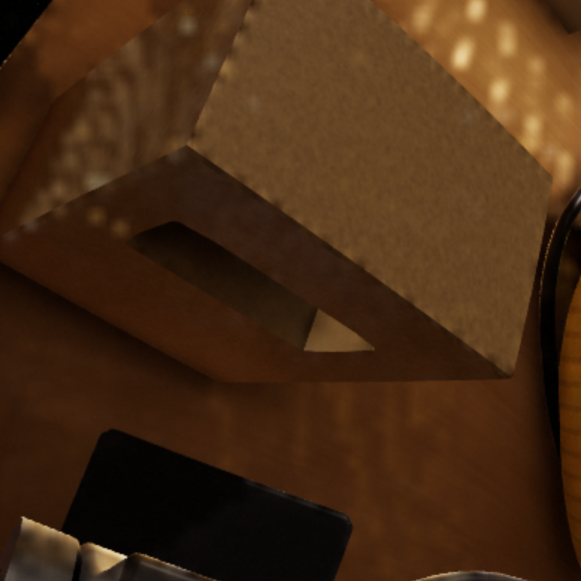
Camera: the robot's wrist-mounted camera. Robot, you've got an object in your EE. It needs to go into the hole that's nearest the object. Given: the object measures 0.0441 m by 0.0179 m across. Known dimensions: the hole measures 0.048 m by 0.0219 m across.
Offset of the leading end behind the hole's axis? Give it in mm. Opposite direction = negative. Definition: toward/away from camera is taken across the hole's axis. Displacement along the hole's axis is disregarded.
-0.4
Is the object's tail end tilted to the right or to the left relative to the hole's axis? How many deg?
1° left
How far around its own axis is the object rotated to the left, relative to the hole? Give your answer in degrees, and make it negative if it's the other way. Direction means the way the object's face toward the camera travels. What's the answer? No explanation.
38
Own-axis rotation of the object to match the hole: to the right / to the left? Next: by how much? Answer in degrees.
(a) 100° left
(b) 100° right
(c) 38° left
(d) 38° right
d
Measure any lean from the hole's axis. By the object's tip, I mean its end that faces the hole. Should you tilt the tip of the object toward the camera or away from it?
away
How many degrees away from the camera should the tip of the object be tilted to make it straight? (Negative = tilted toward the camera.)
3°
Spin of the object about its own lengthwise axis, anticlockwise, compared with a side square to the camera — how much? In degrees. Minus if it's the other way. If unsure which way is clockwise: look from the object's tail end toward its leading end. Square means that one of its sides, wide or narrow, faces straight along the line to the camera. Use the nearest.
3
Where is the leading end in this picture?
(230, 475)
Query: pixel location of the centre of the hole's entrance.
(251, 295)
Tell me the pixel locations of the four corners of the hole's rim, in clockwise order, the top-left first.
(117, 239), (178, 218), (380, 349), (306, 353)
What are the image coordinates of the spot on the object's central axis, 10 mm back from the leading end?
(209, 530)
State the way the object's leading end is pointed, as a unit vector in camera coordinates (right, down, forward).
[0.36, -0.89, 0.29]
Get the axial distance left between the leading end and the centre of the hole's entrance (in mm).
32.1
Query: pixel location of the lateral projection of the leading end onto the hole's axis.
(189, 461)
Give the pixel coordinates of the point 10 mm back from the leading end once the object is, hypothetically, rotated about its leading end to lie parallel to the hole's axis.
(209, 530)
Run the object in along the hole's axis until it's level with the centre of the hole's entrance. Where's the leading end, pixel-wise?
(290, 308)
